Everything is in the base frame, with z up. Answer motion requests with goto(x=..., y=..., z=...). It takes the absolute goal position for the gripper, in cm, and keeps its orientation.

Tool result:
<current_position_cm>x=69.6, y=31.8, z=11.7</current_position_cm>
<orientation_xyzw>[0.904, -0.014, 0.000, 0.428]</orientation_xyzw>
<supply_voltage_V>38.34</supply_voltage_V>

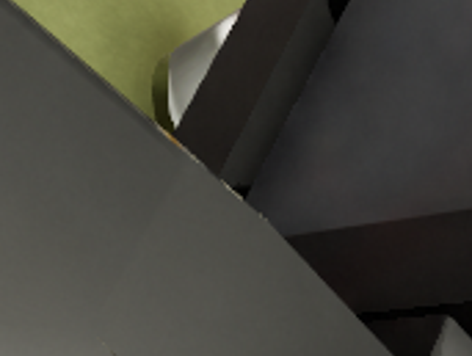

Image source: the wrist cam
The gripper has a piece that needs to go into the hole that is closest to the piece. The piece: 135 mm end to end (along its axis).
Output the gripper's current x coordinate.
69.6 cm

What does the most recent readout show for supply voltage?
38.34 V

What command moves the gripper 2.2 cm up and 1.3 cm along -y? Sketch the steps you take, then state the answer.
Now at x=69.6, y=31.8, z=11.7
Move by x=0.0, y=-1.3, z=2.2
x: 69.6 + 0.0 = 69.6
y: 31.8 - 1.3 = 30.5
z: 11.7 + 2.2 = 13.9
So: goto(x=69.6, y=30.5, z=13.9)
